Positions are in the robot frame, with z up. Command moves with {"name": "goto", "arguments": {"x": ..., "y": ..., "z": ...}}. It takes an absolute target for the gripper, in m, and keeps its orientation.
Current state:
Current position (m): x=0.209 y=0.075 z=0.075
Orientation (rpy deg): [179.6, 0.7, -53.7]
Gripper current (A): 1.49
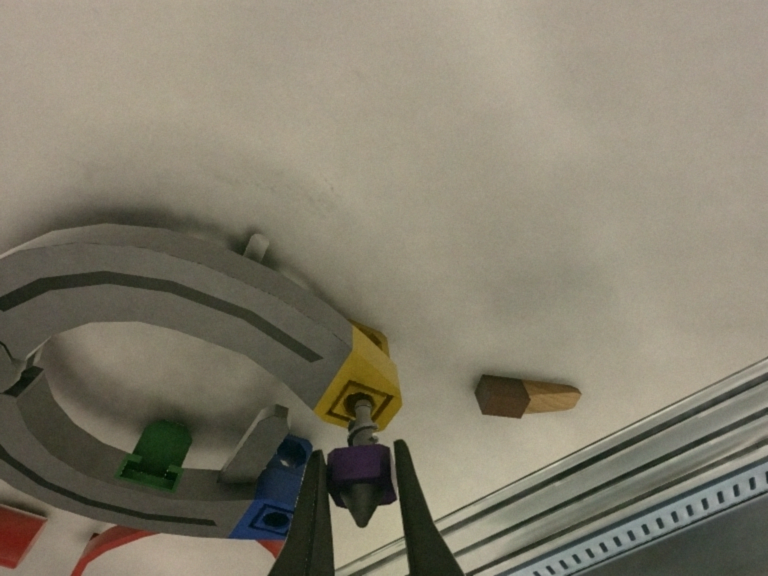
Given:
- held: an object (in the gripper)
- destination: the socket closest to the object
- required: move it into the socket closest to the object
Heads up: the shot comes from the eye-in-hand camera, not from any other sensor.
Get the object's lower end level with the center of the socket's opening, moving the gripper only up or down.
{"name": "goto", "arguments": {"x": 0.209, "y": 0.075, "z": 0.073}}
